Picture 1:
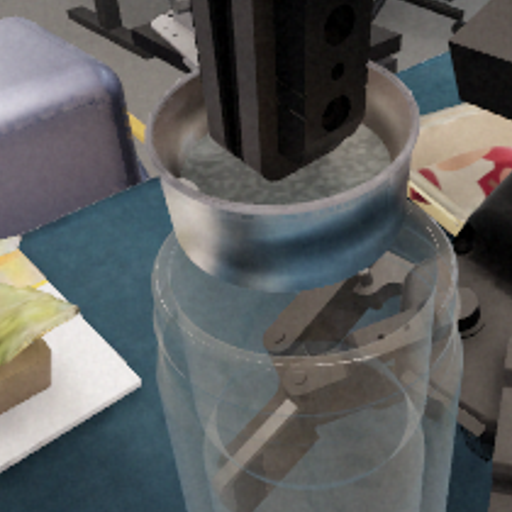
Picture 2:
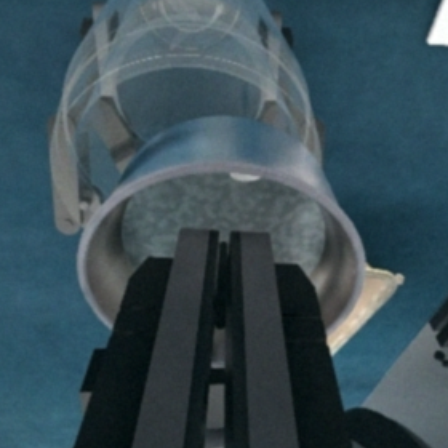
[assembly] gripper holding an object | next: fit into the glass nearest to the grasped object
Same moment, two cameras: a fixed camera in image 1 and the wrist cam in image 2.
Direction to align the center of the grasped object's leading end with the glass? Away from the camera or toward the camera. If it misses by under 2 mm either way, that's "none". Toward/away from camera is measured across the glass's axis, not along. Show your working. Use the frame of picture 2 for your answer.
Picture 2: leading end at (224, 217), glass at (191, 185)
Picture 1: leading end at (288, 204), glass at (303, 256)
Let g be the gap along the axis, d the offset away from picture 2's camera, and s the offset to the right in picture 2
s ≈ 7.2 mm
In picture 2 it looks 7.1 mm out along the axis: 0.6 g + 0.79 d - 0.05 s = 7.1
In picture 1 it looks -2.3 mm across the axis (right is positive): 0.74 d - 0.68 s = -2.3
Solving: g = 7.8 mm, d = 3.5 mm
Answer: Toward

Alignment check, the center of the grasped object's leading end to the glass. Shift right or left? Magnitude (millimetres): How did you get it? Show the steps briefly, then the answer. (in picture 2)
Leading end at (224, 217), glass at (191, 185)
Gap along the axis ≈ 7.8 mm
Pushed straight in, it lands at (222, 195)
Its miss has a component of 30.4 px right
Scale that way ≈ 4.22 px/mm
Offset = 30.4 / 4.22 = 7.2 mm
Answer: Left, 7.2 mm

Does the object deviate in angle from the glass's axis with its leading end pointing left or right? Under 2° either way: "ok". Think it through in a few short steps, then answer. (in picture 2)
Leading end at (224, 217)
30 mm back along its center line: (220, 327)
If it were straight, that would be at (236, 337)
The difference has a component of 16.1 px left
At about 6.06 px/mm, that's 16.1 / 6.06 = 2.7 mm
Its tail end leans asin(2.7 / 30) = 5° that way, so its leading end points right
Answer: Right

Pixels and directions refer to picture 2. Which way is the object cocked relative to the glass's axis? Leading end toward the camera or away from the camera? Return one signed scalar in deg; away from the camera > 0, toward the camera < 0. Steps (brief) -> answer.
If it were straight, the object would be seen about 42° from end-on
It's seen about 37° from end-on
Its tail end leans 42 - 37 = 5° toward the camera, so its leading end points away from the camera
Answer: 5
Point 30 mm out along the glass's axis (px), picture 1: (295, 126)
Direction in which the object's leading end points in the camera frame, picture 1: [0.06, 0.72, 0.69]
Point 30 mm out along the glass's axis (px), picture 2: (191, 289)
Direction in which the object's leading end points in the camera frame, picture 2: [0.00, -0.61, 0.79]
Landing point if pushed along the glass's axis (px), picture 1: (290, 234)

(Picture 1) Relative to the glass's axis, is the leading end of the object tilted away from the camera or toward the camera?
Away
